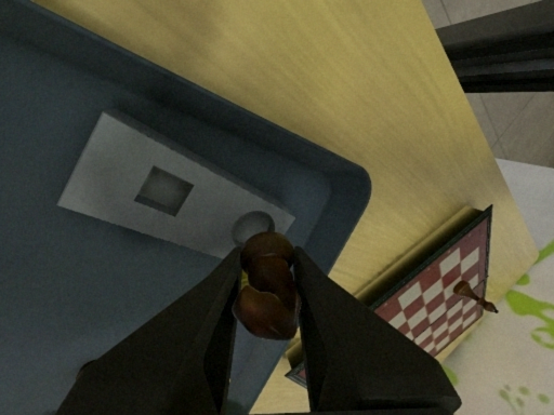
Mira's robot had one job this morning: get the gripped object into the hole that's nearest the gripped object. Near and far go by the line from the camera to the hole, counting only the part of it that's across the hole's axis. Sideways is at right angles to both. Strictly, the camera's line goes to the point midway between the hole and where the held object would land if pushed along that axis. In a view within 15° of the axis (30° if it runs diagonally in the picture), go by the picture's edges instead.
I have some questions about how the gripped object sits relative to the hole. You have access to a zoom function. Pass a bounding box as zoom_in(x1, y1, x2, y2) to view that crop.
zoom_in(120, 140, 380, 400)
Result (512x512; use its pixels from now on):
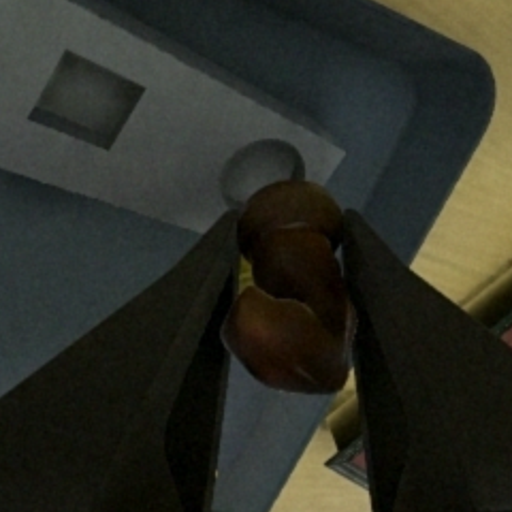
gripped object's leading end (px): (288, 219)
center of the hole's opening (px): (263, 179)
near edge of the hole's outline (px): (244, 145)
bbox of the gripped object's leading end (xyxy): [237, 177, 339, 256]
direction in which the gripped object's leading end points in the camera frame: [-0.16, -0.50, 0.85]
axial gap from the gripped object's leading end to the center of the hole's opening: 3.39 cm
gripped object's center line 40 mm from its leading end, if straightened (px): (356, 336)
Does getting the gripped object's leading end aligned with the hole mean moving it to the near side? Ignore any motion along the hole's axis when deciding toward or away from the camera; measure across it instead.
no
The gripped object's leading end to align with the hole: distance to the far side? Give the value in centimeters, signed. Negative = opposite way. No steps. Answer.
0.81
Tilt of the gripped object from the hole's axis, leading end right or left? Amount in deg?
right, 13 deg
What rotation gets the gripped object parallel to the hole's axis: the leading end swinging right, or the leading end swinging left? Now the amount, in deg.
left, 13 deg
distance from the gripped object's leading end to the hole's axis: 0.81 cm
